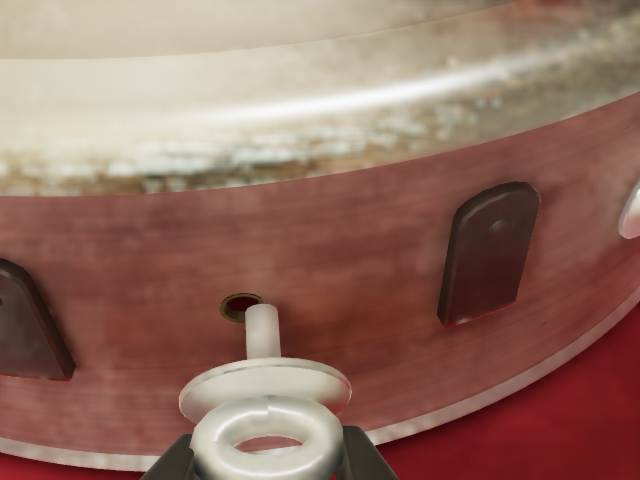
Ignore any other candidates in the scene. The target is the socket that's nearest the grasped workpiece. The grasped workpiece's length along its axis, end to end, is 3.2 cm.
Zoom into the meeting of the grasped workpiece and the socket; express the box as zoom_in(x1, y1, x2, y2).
zoom_in(110, 260, 330, 480)
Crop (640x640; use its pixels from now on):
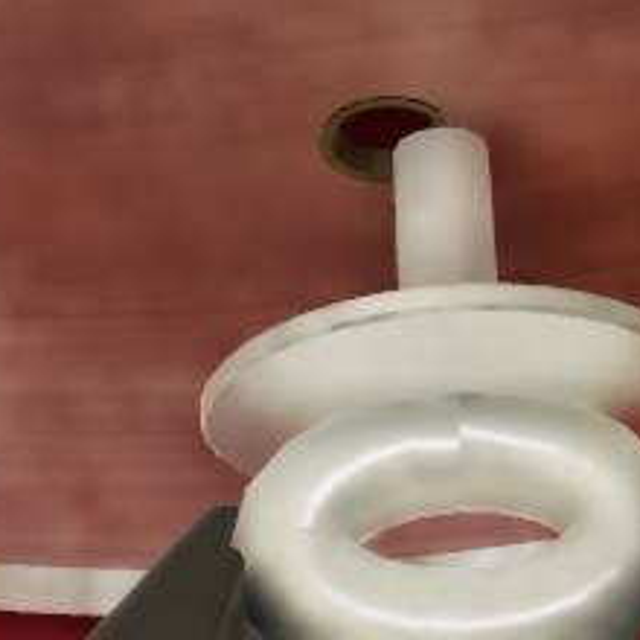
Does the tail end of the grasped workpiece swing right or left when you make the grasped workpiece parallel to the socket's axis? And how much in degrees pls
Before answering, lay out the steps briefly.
Leading end at (440, 151)
20 mm back along its center line: (458, 477)
If it were straight, that would be at (463, 453)
The difference has a component of 6.5 px left
At about 18.99 px/mm, that's 6.5 / 18.99 = 0.3 mm
Its tail end leans asin(0.3 / 20) = 1° that way, so its leading end points right
=> 1° right
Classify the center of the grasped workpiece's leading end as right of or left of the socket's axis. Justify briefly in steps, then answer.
Leading end at (440, 151), socket at (386, 143)
Gap along the axis ≈ 0.6 mm
Pushed straight in, it lands at (440, 142)
Its miss has a component of 53.3 px right
Scale that way ≈ 16.97 px/mm
Offset = 53.3 / 16.97 = 3.1 mm
=> right
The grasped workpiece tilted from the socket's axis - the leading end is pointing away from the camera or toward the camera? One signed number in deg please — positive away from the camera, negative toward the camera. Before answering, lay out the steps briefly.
If it were straight, the grasped workpiece would be seen about 52° from end-on
It's seen about 60° from end-on
Its tail end leans 60 - 52 = 8° away from the camera, so its leading end points toward the camera
=> -8
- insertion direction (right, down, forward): [-0.12, -0.72, 0.68]
